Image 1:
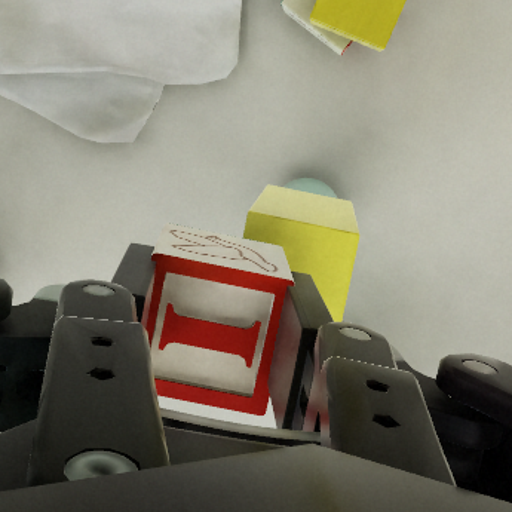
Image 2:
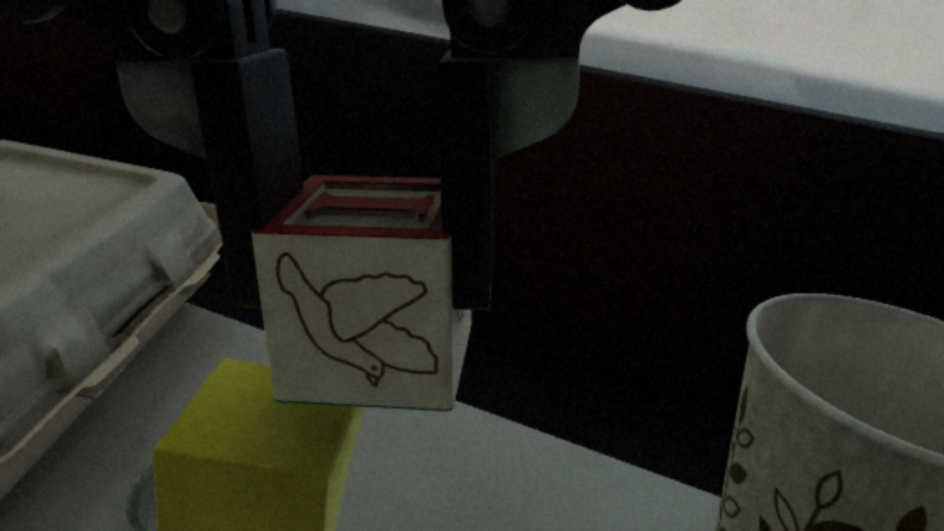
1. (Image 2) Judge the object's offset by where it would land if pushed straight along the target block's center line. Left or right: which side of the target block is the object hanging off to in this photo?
right

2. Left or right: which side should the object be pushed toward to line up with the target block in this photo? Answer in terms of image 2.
left

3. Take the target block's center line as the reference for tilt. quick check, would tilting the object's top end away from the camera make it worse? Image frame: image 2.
yes

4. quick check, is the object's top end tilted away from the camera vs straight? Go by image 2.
yes

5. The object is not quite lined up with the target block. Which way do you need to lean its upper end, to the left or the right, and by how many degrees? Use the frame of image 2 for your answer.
To the right, 8°

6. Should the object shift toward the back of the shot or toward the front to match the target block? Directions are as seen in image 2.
Toward the front
